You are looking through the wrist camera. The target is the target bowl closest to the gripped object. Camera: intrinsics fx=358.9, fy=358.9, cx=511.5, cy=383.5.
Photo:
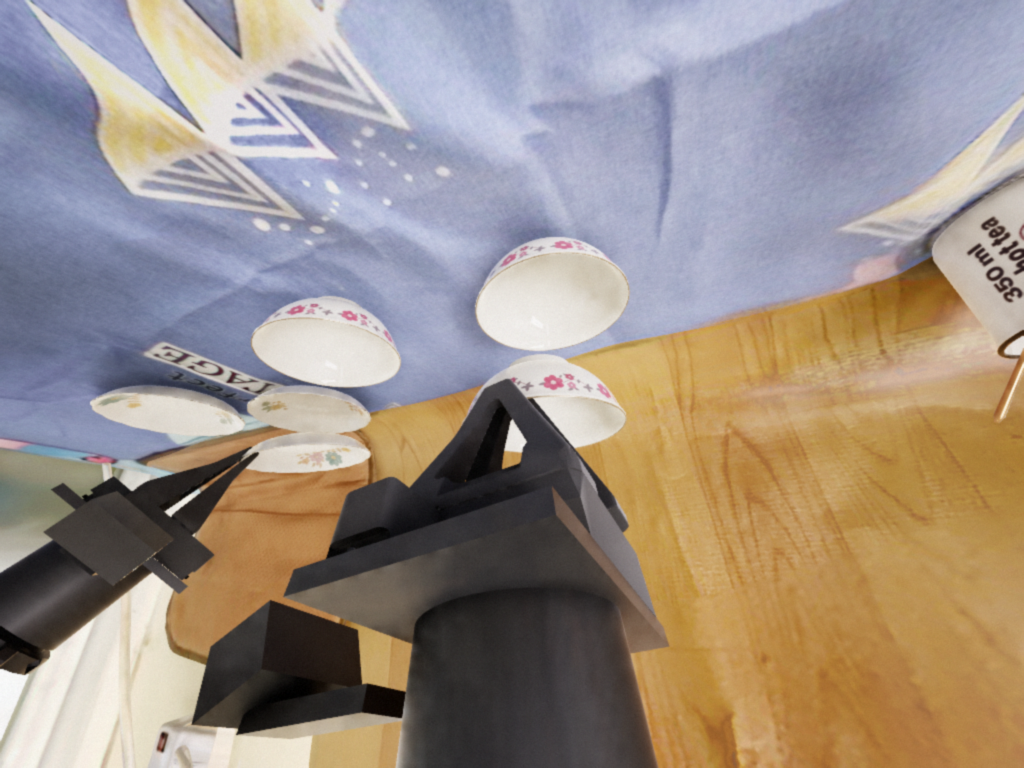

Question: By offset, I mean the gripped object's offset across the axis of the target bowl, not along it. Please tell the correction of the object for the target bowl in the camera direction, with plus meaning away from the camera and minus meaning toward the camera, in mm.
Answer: -17 mm
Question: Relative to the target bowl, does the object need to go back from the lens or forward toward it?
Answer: Forward toward the lens, 17 mm.
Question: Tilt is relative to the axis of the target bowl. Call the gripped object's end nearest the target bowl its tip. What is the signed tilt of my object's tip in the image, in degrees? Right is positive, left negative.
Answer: 2°
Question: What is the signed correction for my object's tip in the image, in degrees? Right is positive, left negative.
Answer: -2°
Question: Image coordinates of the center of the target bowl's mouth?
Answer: [551, 310]
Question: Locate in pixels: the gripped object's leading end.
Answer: [538, 370]
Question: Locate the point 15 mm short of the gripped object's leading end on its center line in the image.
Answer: [540, 392]
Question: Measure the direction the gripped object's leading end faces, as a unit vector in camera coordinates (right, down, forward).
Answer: [-0.03, -0.89, 0.45]
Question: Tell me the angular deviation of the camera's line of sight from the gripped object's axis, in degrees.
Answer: 62
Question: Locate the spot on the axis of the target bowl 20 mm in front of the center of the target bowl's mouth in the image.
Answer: [555, 338]
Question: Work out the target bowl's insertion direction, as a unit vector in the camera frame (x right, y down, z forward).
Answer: [-0.07, -0.90, 0.44]
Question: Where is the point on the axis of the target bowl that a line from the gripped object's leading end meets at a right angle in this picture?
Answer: [557, 353]
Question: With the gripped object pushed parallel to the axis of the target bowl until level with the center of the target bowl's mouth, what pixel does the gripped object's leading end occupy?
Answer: [533, 329]
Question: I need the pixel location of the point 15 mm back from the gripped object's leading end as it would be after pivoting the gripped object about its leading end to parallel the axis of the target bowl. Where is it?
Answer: [541, 392]
